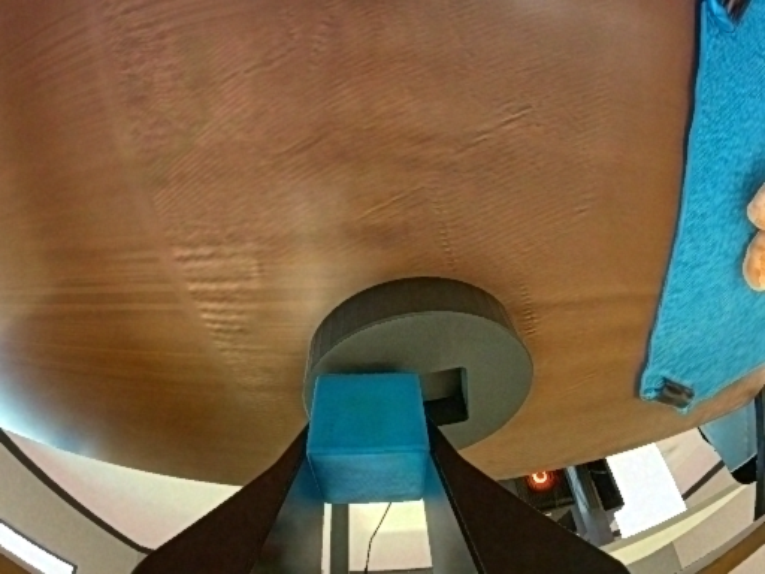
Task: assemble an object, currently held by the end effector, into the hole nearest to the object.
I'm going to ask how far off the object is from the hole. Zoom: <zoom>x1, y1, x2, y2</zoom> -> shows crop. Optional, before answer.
<zoom>180, 214, 540, 574</zoom>
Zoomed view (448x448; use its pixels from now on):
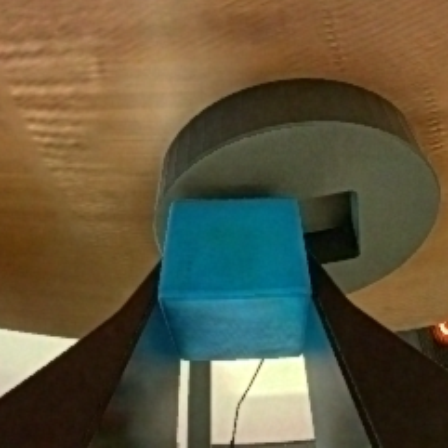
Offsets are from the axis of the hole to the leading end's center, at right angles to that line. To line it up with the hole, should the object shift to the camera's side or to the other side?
the other side
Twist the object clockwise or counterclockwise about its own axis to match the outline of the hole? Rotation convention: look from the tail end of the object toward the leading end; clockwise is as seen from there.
Counterclockwise
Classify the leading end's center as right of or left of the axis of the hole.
Left
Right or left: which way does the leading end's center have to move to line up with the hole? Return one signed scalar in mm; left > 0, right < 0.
-18
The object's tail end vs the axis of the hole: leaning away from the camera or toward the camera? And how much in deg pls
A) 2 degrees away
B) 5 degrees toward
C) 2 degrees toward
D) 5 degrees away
B
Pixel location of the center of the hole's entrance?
(301, 237)
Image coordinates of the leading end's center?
(236, 237)
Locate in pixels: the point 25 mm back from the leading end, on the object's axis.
(237, 319)
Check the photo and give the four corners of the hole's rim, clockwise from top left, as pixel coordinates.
(230, 211), (357, 189), (360, 257), (253, 275)
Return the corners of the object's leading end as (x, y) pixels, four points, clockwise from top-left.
(170, 197), (297, 193), (292, 269), (184, 272)
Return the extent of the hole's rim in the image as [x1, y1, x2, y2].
[230, 189, 360, 275]
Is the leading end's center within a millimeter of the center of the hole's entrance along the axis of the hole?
No
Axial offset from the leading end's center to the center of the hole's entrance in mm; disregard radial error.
9 mm
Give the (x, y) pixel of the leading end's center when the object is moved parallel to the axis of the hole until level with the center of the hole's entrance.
(235, 211)
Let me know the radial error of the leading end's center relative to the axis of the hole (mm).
23 mm
